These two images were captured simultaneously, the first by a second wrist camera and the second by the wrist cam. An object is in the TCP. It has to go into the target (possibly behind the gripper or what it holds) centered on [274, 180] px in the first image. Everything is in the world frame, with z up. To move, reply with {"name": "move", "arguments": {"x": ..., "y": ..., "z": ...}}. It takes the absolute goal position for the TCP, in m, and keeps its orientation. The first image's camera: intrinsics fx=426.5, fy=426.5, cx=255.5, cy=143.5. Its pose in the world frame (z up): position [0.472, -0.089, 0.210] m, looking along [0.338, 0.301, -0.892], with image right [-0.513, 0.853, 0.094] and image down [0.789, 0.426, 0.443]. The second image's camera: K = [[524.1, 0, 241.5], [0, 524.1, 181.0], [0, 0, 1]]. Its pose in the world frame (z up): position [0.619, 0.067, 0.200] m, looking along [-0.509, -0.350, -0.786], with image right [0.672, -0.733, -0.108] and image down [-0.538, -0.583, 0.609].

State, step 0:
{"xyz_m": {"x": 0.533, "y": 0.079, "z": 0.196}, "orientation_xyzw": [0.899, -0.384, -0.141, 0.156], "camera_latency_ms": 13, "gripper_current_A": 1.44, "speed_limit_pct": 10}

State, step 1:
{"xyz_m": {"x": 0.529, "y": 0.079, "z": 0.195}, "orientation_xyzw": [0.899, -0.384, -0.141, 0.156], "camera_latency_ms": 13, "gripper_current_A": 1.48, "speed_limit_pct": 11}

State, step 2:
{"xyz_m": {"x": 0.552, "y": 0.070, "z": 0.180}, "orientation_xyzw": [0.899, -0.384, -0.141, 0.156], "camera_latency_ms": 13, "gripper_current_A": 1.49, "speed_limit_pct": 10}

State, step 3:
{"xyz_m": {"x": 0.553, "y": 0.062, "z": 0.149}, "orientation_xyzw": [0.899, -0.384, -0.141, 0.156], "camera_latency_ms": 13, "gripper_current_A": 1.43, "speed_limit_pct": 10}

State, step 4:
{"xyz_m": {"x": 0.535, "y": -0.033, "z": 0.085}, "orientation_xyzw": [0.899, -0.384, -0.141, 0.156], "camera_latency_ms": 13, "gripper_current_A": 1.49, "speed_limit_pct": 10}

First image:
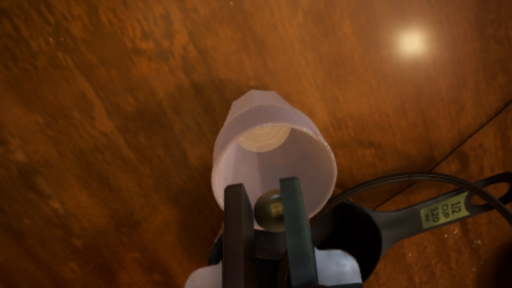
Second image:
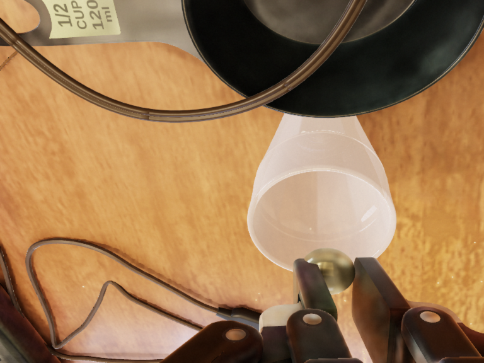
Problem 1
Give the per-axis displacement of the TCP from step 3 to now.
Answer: {"x": -0.018, "y": -0.095, "z": -0.064}
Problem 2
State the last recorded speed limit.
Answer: 10%
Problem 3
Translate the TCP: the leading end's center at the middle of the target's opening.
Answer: {"name": "move", "arguments": {"x": 0.534, "y": -0.031, "z": 0.068}}
